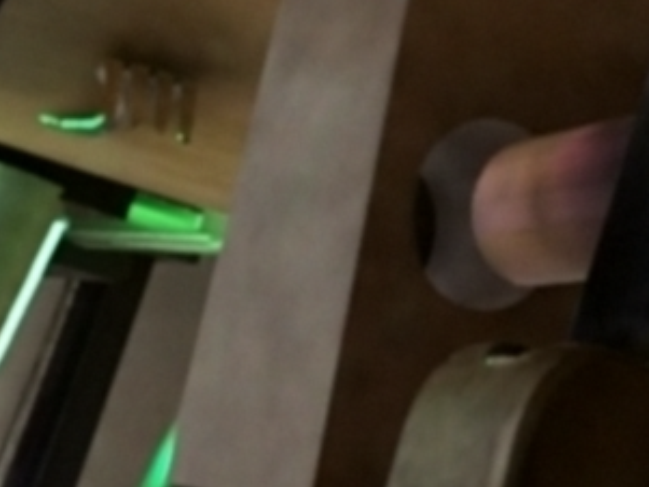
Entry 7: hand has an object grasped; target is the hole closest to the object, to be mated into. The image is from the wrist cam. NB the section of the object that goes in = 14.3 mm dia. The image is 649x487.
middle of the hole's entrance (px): (490, 211)
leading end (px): (527, 212)
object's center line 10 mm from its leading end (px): (580, 202)
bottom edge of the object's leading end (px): (532, 285)
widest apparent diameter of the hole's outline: 192 px
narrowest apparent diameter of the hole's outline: 153 px
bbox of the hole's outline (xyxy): [410, 119, 563, 310]
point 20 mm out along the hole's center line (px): (592, 197)
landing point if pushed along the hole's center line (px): (473, 219)
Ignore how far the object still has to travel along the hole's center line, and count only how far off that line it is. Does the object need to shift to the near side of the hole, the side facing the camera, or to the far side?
far
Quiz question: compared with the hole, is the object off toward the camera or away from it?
Toward it
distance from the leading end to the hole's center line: 2.3 mm
